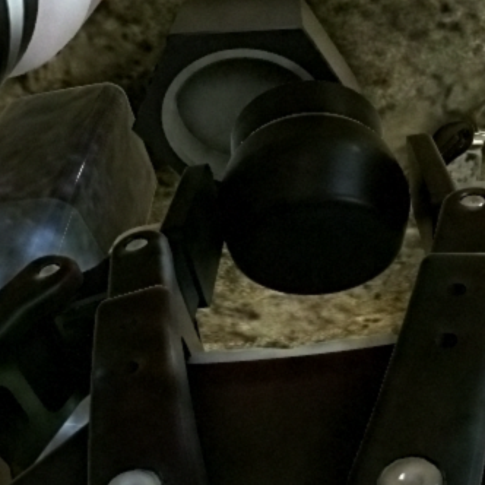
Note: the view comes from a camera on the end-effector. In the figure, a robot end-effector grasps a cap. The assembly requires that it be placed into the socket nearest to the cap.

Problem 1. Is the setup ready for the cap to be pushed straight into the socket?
No. Tilt the cap's back end 4° to the near side, pivoting on its leading end. Shift the cap 19.8 mm left and 0.7 mm to the near side. Then slide it straight in.
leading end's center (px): (307, 142)
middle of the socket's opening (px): (245, 124)
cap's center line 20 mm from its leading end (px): (312, 190)
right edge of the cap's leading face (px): (382, 141)
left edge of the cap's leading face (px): (231, 142)
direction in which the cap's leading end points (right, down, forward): [-0.05, -0.69, 0.72]
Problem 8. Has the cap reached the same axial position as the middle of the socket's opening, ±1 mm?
no
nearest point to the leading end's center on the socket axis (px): (244, 140)
